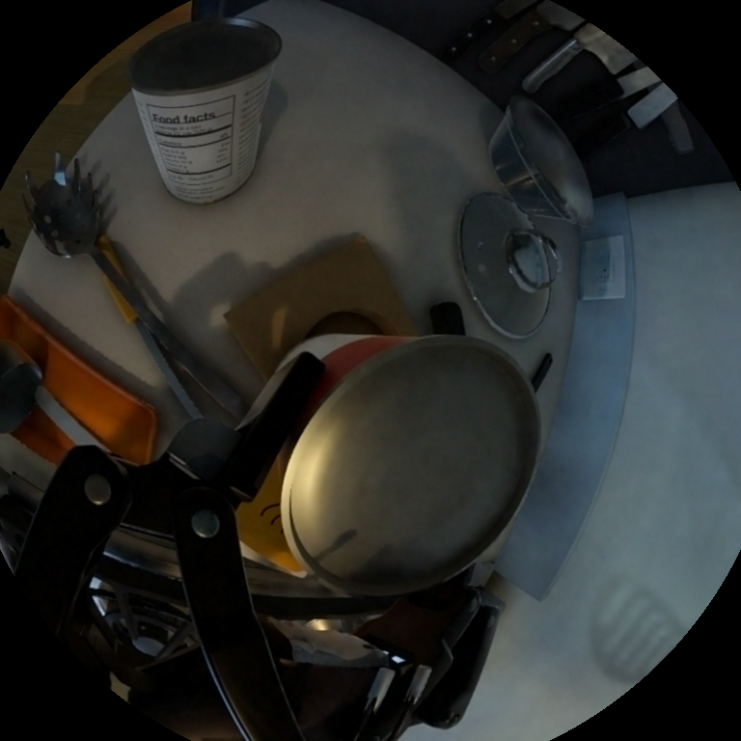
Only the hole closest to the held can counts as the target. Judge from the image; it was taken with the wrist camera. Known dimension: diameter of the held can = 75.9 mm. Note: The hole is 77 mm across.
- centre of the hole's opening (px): [356, 367]
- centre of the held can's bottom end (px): [334, 397]
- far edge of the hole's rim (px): [403, 384]
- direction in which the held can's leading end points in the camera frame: [-0.35, -0.13, 0.93]
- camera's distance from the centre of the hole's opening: 18.3 cm
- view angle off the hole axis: 22 degrees
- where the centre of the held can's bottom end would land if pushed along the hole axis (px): [329, 394]
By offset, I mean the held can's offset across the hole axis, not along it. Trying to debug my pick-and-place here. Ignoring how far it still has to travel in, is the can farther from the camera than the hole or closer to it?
Closer
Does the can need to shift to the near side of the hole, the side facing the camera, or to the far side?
far
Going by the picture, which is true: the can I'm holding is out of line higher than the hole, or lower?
lower
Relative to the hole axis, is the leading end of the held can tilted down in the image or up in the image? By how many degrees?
up, 4 degrees
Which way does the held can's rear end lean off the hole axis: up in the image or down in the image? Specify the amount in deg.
down, 4 degrees
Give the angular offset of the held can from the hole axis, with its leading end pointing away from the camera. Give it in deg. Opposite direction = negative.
3
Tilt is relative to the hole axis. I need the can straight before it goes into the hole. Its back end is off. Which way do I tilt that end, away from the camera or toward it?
Away from the camera.
